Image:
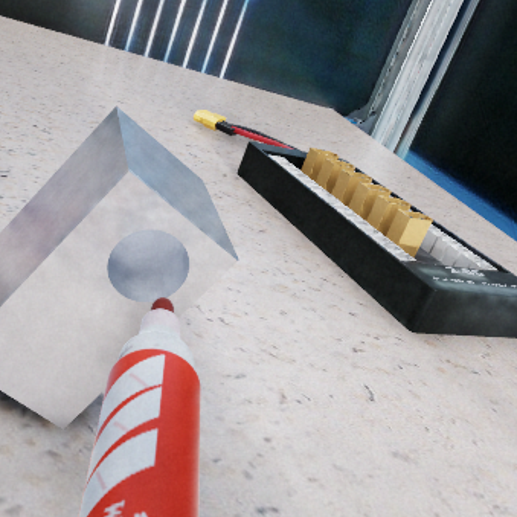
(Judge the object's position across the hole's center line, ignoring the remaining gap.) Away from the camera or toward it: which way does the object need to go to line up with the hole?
toward
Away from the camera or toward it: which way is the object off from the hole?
away
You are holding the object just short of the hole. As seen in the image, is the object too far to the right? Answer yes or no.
Yes
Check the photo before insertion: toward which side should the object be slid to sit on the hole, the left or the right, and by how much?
The left, 1.5 mm
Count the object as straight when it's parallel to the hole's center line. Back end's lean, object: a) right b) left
b
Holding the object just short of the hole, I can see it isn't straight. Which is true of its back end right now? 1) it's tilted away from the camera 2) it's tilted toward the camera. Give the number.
2
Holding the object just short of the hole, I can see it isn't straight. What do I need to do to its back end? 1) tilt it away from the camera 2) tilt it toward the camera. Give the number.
1
